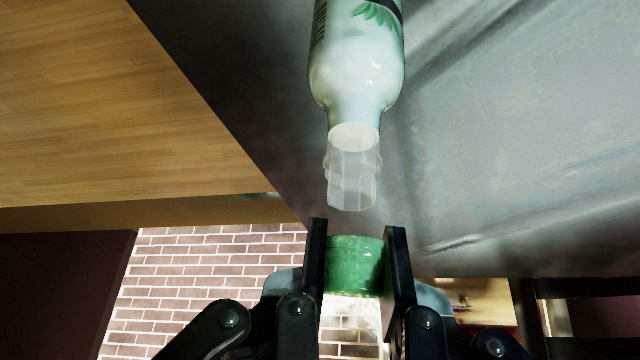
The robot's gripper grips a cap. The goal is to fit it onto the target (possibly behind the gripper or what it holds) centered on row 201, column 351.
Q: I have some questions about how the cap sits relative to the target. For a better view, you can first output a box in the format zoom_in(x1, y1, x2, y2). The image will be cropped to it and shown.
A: zoom_in(230, 140, 420, 330)
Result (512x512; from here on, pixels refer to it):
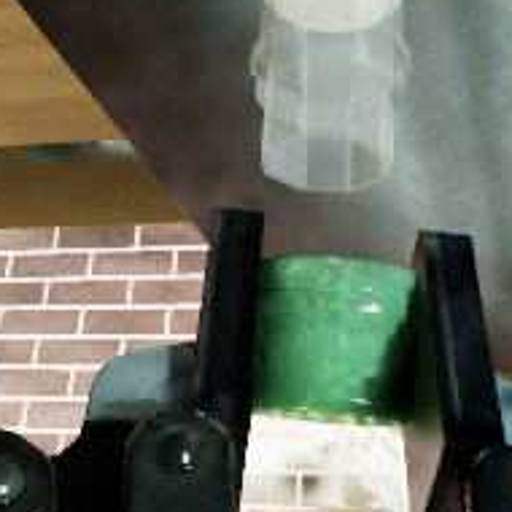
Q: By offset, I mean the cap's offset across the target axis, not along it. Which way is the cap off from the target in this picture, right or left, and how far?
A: Right, 2 mm
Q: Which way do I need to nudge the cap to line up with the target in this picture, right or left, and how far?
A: Left, 2 mm
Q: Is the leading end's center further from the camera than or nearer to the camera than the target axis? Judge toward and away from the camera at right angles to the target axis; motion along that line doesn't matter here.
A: nearer
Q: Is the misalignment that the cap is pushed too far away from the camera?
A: No
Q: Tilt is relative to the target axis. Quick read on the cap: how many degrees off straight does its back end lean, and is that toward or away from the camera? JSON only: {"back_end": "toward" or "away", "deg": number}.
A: {"back_end": "away", "deg": 10.2}
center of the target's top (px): (326, 164)
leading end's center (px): (334, 273)
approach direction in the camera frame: [0.07, -0.87, 0.49]
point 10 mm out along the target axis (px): (324, 225)
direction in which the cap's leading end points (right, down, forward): [0.08, -0.94, 0.32]
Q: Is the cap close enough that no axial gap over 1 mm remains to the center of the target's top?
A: no
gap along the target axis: 18 mm
